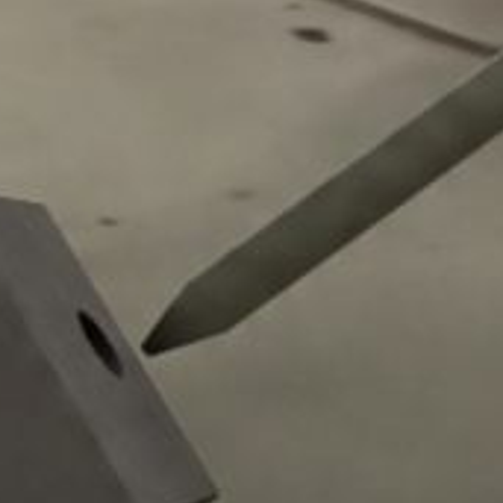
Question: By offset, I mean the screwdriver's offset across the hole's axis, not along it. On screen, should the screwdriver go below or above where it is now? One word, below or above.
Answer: above
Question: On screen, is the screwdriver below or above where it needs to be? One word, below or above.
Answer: below
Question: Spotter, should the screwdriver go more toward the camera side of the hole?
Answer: No
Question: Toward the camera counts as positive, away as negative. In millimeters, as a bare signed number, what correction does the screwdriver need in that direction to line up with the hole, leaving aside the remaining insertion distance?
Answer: -2.1
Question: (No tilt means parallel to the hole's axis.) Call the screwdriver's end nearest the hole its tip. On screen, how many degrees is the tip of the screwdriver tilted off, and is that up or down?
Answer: 5°, down
